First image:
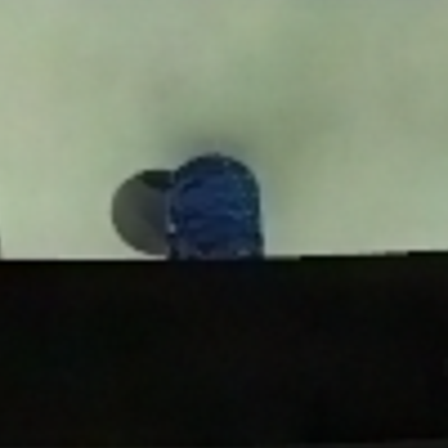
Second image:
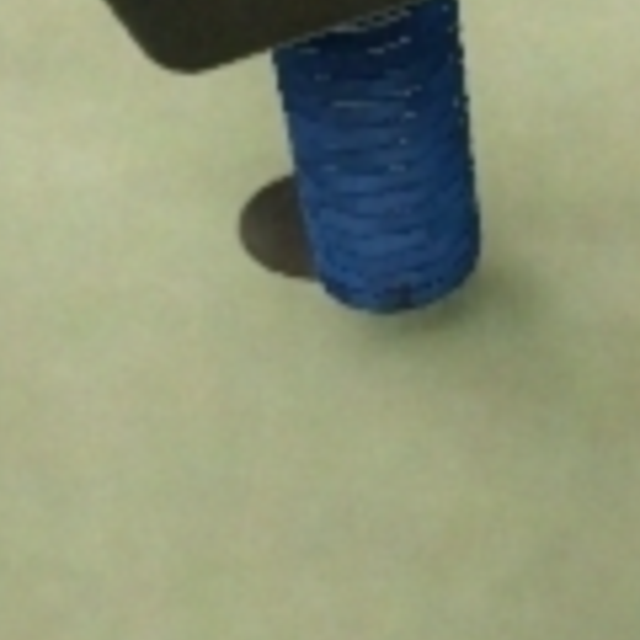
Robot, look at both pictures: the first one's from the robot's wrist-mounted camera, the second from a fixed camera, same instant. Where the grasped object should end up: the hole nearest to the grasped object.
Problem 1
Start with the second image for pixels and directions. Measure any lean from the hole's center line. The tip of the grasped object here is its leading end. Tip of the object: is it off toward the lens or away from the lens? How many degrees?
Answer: Away from the lens, 5°
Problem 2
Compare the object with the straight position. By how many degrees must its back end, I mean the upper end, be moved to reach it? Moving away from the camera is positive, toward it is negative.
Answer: +5°
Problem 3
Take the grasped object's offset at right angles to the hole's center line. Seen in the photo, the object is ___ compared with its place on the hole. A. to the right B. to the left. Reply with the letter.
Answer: A
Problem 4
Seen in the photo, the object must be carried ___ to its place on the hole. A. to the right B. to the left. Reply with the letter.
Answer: B
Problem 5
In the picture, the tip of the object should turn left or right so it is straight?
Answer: left
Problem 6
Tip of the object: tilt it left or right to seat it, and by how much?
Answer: Left by 5°
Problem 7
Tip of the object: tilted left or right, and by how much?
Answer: Right by 5°
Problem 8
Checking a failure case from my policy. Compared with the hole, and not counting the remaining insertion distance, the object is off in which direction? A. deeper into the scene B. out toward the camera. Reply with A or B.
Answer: B
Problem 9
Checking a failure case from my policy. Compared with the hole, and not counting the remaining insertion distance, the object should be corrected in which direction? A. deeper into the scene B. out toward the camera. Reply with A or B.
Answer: A
